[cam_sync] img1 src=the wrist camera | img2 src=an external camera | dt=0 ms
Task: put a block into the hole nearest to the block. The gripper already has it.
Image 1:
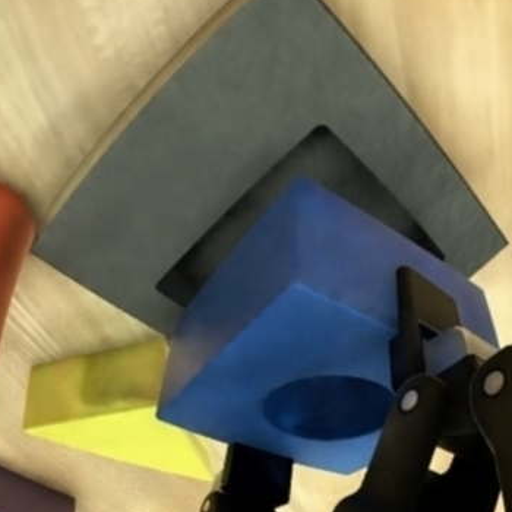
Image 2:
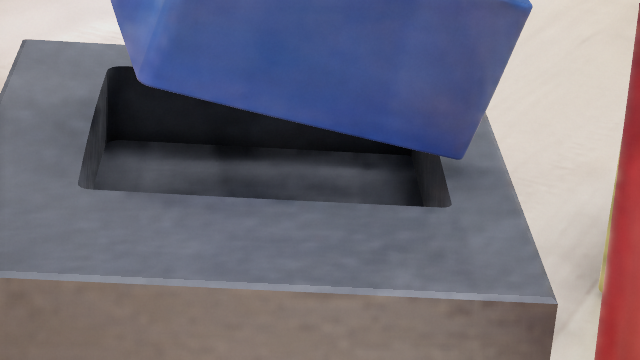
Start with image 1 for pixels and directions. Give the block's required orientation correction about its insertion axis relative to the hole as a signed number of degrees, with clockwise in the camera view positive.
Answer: 13°
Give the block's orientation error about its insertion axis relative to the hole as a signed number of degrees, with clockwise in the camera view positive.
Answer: -13°
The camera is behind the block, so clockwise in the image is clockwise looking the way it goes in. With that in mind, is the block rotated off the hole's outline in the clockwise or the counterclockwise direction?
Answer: It's rotated off in the counterclockwise direction.
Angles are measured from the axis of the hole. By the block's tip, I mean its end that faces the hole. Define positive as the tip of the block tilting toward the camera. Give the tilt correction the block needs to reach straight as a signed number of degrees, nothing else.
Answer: -4
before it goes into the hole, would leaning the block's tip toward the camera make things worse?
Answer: yes
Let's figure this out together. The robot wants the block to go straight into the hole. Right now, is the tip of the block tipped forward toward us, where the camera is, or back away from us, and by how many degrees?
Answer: Forward toward us, 4 degrees.
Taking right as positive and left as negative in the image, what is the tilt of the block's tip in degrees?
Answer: 17°
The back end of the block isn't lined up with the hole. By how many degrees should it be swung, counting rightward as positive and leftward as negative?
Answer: +17°
